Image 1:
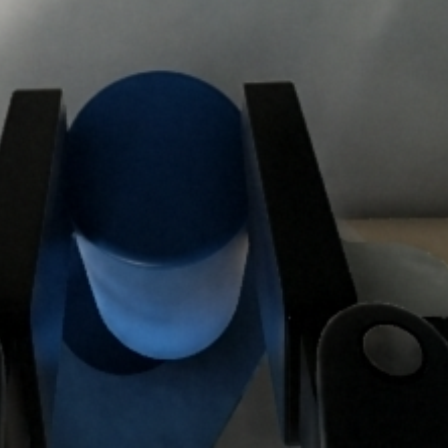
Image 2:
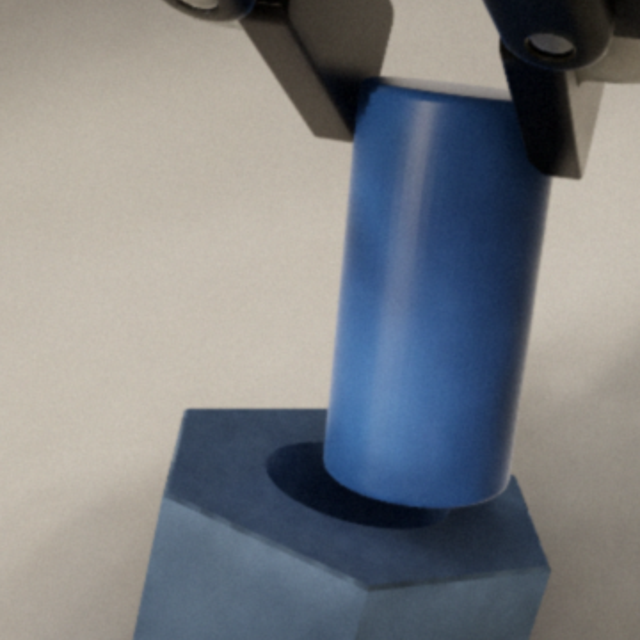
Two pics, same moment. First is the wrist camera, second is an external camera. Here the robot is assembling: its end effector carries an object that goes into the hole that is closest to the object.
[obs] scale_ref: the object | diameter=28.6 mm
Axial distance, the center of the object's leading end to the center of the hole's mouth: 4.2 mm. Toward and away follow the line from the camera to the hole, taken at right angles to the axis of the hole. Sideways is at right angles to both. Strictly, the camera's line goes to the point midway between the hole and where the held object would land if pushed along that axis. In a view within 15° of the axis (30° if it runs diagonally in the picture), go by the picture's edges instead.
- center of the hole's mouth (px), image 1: [124, 288]
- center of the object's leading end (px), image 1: [166, 276]
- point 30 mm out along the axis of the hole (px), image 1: [139, 237]
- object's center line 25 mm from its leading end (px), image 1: [164, 234]
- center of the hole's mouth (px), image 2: [359, 483]
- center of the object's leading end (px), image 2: [415, 473]
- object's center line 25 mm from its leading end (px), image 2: [434, 315]
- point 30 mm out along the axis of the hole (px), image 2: [407, 300]
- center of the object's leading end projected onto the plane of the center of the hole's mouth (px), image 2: [409, 498]
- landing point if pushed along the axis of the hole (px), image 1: [164, 282]
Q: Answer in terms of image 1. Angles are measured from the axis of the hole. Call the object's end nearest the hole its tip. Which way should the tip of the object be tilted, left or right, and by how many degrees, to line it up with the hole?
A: Left, 7 degrees
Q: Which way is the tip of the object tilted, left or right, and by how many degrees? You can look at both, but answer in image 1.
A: Right, 7 degrees
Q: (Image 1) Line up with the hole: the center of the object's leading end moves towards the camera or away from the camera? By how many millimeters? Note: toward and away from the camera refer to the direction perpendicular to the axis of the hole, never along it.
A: 4 mm towards
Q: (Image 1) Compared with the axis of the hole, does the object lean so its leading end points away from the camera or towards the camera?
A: away
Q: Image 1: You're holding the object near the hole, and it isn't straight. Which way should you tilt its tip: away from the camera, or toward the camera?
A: toward
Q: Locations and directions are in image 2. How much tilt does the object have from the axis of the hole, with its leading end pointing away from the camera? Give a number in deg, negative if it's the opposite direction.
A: -1
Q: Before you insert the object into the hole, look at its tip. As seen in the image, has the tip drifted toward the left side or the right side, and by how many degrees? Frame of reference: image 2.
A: The right side, 8 degrees
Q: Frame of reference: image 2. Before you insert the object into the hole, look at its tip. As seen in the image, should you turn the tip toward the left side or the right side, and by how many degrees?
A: The left side, 8 degrees
